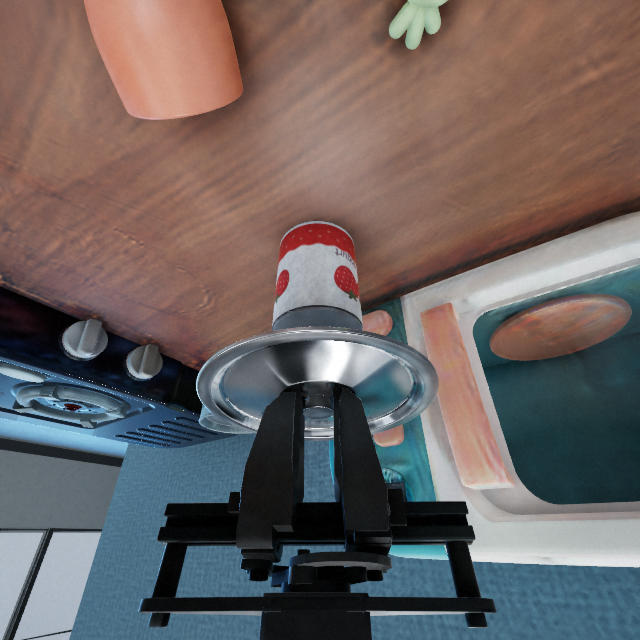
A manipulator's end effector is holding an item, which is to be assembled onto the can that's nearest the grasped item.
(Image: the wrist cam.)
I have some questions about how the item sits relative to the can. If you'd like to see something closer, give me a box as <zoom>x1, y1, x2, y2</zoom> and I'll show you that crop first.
<zoom>190, 200, 500, 510</zoom>
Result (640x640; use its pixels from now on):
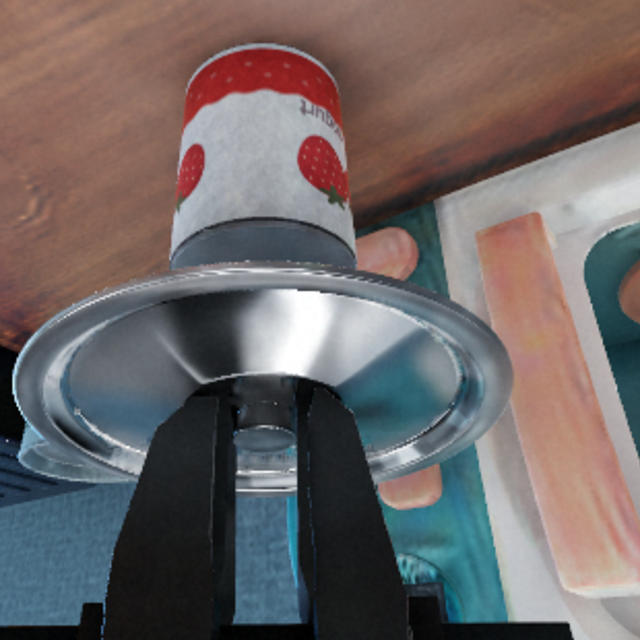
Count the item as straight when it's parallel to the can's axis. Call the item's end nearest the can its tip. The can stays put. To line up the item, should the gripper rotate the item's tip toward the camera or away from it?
Rotate the tip 5.8° toward the camera.
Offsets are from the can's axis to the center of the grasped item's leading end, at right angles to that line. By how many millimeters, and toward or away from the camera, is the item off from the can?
3.9 mm toward the camera.
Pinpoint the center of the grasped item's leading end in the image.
(264, 397)
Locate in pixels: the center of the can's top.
(263, 281)
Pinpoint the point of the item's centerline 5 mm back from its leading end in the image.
(264, 419)
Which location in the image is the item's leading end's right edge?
(466, 395)
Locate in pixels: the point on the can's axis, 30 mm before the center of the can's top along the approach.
(264, 401)
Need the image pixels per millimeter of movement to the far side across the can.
2.1
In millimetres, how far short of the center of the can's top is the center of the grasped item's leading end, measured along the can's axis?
30.5 mm
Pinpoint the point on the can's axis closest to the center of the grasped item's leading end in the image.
(264, 403)
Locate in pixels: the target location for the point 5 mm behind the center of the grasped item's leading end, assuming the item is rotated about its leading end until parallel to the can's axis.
(264, 420)
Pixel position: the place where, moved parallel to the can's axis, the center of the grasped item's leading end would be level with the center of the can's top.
(263, 272)
